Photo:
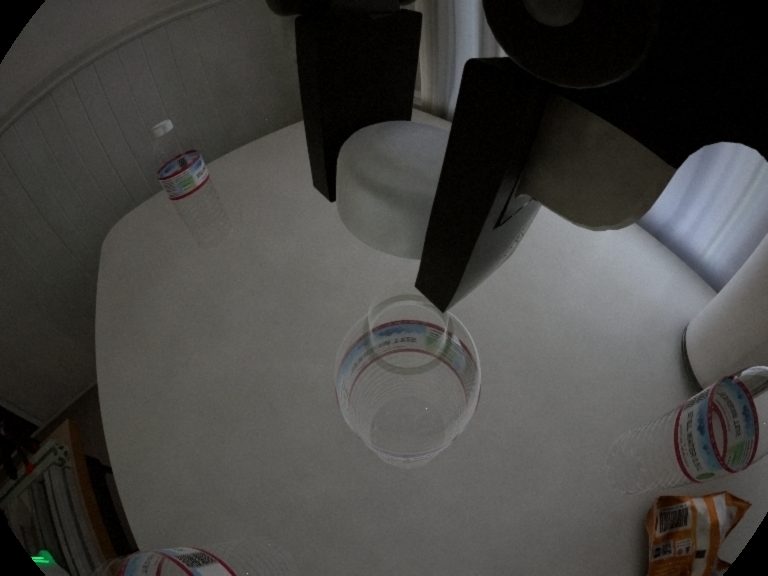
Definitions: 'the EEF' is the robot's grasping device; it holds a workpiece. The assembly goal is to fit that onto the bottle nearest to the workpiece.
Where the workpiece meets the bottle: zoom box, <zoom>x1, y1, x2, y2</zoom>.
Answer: <zoom>270, 60, 600, 390</zoom>
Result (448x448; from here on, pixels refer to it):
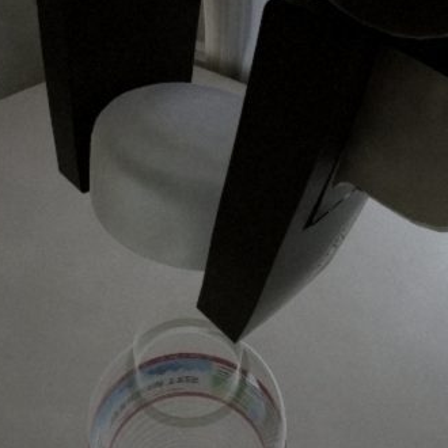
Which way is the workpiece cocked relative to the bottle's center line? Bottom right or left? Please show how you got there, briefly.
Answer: Bottom at (191, 195)
10 mm back along its center line: (203, 136)
If it were straight, that would be at (190, 133)
The difference has a component of 12.8 px right
At about 7.96 px/mm, that's 12.8 / 7.96 = 1.6 mm
Its tail end leans asin(1.6 / 10) = 9° that way, so its bottom points left
So: left
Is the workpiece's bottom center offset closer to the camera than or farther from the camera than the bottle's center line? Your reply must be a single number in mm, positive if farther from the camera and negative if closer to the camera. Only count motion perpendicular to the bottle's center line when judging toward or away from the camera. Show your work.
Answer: Bottom at (191, 195), bottle at (187, 343)
Gap along the axis ≈ 35.2 mm
Pushed straight on, it lands at (190, 335)
Its miss has a component of 8.3 px farther from the camera
Scale that way ≈ 4.1 px/mm
Offset = 8.3 / 4.1 = 2.0 mm
So: 2.0
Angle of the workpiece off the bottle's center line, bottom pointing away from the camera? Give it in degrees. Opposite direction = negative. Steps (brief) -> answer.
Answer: Bottom at (191, 195)
10 mm back along its center line: (203, 136)
If it were straight, that would be at (190, 133)
The difference has a component of 2.5 px closer to the camera
At about 3.7 px/mm, that's 2.5 / 3.7 = 0.7 mm
Its tail end leans asin(0.7 / 10) = 4° that way, so its bottom points farther from the camera
So: 4
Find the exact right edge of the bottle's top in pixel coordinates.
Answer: (243, 343)
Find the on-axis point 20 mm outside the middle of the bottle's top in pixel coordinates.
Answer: (187, 277)
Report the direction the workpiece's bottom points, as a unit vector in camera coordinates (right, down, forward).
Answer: [-0.09, 0.55, 0.83]
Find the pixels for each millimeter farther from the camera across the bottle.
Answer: 4.2
